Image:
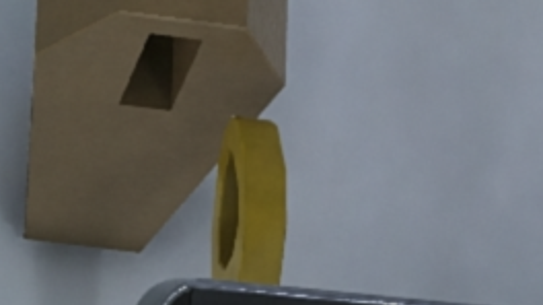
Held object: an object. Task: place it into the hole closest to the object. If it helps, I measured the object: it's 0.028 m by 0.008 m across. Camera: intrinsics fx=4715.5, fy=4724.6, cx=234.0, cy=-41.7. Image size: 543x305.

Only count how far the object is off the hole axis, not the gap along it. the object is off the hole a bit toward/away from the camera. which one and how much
away, 2 mm
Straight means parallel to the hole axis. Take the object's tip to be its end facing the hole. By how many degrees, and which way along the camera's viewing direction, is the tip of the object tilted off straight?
3° away from the camera
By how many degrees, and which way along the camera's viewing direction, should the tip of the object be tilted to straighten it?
3° toward the camera
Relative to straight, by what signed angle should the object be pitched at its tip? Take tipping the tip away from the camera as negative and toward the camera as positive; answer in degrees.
+3°
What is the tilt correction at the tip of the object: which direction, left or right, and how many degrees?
Right, 2°
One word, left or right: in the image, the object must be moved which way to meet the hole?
left
